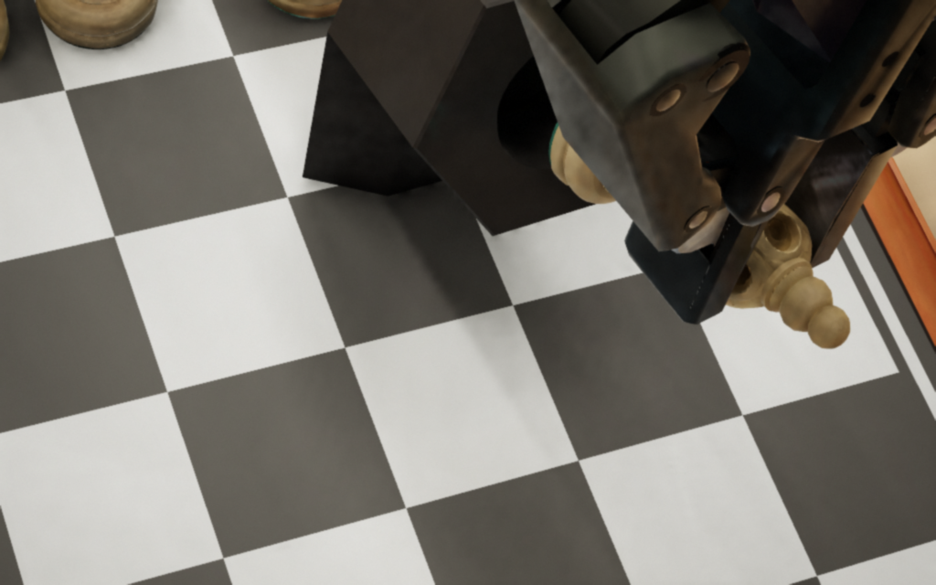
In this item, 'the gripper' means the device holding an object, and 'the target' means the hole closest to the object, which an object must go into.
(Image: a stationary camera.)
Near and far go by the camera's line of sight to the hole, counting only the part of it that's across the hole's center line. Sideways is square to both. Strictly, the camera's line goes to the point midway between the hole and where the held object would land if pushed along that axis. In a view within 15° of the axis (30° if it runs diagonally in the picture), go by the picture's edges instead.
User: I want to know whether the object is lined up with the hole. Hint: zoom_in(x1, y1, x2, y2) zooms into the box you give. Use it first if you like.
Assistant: zoom_in(396, 0, 936, 540)
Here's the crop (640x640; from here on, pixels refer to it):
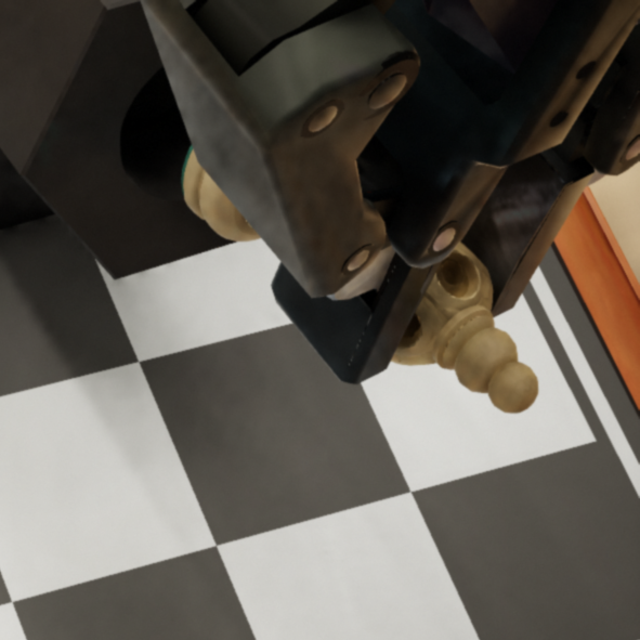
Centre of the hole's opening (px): [198, 124]
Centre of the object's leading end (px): [244, 141]
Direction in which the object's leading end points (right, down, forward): [-0.60, -0.61, 0.51]
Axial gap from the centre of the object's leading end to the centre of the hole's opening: 9.2 mm
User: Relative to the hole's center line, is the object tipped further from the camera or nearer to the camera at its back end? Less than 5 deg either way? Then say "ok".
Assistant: Further
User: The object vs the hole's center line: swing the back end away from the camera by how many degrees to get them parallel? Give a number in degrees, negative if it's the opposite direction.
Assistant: -15
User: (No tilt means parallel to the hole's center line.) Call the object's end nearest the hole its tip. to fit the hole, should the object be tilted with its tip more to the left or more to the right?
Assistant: right
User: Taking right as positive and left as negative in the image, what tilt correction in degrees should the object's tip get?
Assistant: 6°
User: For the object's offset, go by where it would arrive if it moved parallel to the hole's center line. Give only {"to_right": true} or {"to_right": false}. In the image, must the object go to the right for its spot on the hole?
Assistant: {"to_right": false}
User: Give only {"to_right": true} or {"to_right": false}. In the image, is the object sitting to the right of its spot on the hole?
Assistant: {"to_right": true}
